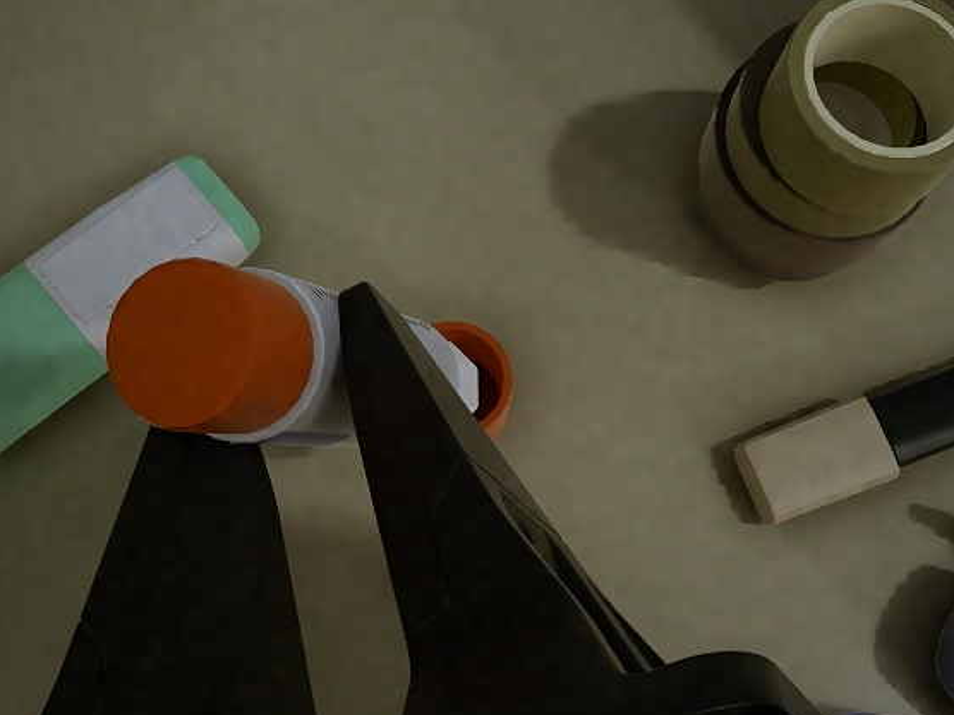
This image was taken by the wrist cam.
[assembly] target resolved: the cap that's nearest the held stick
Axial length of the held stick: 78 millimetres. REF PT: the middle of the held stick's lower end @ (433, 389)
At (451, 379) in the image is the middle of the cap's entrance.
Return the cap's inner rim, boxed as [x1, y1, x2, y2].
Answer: [399, 329, 503, 430]

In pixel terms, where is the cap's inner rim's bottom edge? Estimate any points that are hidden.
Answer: (450, 431)

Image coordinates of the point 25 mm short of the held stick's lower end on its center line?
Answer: (375, 378)

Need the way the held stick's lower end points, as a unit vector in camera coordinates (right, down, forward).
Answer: [0.25, 0.10, 0.96]

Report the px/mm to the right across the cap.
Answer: 5.7

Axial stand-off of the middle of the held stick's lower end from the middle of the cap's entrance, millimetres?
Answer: Hard to tell when looking along the axis: probably 0 to 19 mm. A look from the side would help.

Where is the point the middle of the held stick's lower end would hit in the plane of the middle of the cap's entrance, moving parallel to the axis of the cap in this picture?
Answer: (434, 397)

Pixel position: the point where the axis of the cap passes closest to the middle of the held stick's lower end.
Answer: (451, 370)

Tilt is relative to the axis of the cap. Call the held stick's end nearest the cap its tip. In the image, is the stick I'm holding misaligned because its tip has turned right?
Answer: Yes

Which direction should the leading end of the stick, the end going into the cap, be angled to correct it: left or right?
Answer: left

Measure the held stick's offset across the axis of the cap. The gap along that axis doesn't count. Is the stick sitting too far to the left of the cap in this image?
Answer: Yes

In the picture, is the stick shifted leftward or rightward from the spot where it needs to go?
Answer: It's shifted leftward.

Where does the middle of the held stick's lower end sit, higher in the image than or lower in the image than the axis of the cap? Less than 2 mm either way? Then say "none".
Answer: lower

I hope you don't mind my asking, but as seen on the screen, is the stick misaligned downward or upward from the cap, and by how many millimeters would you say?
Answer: Downward, 3.2 mm

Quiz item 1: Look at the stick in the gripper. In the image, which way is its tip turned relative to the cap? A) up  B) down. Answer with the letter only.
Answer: A
